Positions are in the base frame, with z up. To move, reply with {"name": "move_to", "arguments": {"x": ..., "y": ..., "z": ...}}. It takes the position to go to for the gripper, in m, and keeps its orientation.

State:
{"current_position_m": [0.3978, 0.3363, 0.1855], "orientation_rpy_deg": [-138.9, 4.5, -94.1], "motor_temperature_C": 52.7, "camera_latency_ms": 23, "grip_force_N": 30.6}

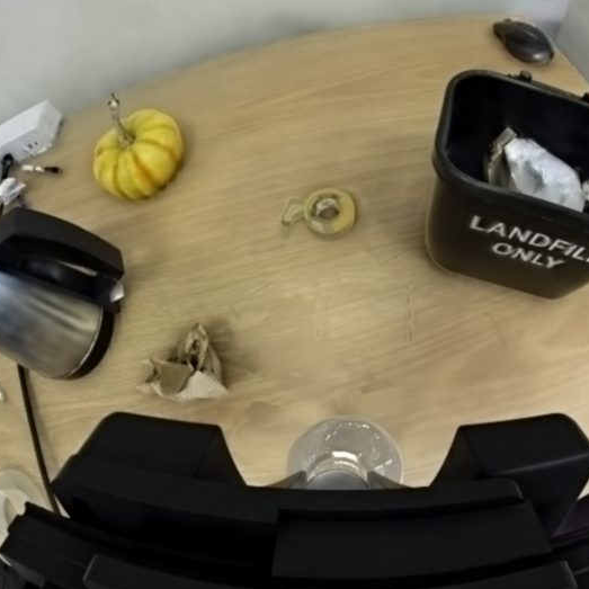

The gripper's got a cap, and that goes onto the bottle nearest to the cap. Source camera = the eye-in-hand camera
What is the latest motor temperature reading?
52.7 C
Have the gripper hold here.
{"name": "move_to", "arguments": {"x": 0.3978, "y": 0.3363, "z": 0.1855}}
